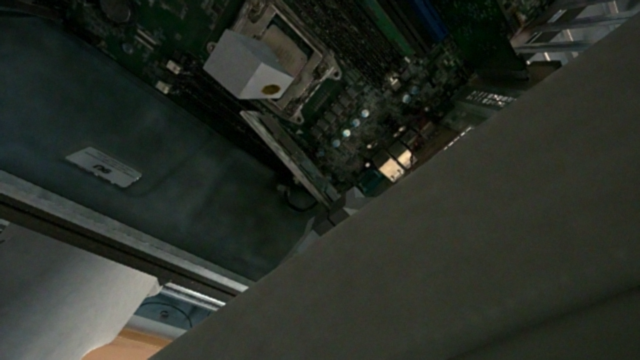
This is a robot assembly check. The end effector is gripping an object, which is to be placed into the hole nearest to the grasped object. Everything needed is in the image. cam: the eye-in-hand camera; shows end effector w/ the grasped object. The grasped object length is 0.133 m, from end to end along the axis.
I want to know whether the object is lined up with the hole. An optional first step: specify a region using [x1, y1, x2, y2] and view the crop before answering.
[70, 0, 370, 300]
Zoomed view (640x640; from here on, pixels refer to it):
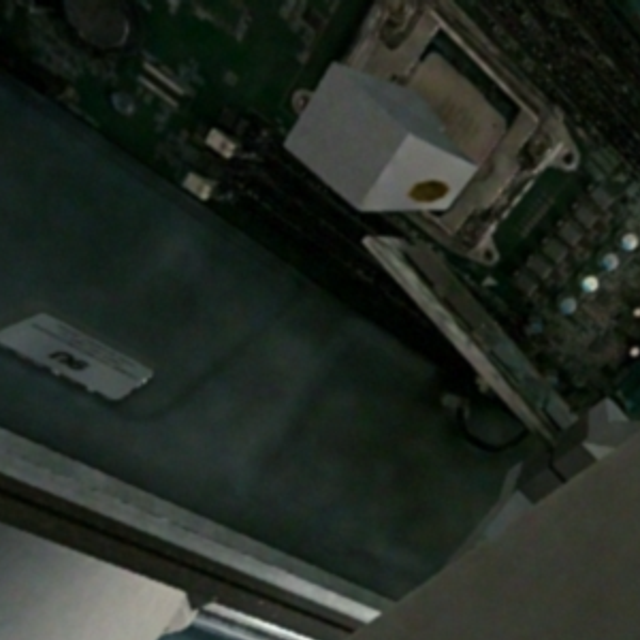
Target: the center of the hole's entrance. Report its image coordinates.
(431, 191)
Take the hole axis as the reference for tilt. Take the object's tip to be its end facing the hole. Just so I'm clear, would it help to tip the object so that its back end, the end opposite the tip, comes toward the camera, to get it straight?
No
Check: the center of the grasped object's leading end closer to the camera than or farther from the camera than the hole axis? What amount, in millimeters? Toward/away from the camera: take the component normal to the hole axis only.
Hard to tell from this view: probably between 34 mm closer and 23 mm closer. A closer look or another angle would help.
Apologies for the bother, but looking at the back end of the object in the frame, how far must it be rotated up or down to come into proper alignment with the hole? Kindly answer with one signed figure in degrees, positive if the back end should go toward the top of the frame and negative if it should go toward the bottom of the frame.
+8°
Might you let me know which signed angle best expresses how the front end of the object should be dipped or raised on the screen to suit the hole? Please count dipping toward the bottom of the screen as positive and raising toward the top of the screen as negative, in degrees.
+8°
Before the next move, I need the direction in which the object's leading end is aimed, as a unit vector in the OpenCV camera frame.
[-0.66, -0.75, -0.12]
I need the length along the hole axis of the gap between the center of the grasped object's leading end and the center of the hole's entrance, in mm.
7 mm
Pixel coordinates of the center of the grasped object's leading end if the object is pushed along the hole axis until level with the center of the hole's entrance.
(373, 220)
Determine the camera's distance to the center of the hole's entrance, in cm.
14.8 cm
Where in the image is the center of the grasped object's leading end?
(396, 240)
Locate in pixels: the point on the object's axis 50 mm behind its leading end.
(536, 398)
